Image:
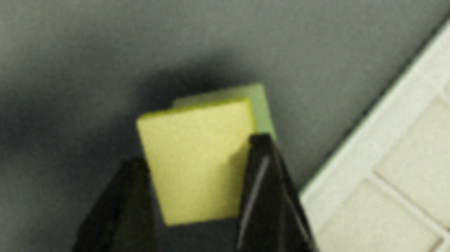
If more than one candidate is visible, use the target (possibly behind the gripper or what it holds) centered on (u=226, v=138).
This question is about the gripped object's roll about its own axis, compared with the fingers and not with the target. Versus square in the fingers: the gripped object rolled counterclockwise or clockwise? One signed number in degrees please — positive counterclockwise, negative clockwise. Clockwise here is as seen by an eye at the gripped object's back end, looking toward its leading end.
0
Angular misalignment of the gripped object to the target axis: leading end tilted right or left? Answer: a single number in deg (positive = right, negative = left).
5
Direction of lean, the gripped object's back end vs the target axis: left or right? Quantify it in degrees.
5° left
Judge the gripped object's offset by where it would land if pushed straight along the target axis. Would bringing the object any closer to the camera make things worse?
Yes
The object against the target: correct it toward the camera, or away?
away
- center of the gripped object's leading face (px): (207, 159)
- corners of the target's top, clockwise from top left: (170, 102), (261, 83), (283, 173), (193, 191)
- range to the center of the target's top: 17.8 cm
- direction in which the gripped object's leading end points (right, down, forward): [0.20, -0.16, 0.97]
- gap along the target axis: 32 mm
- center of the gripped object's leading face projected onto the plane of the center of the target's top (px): (221, 115)
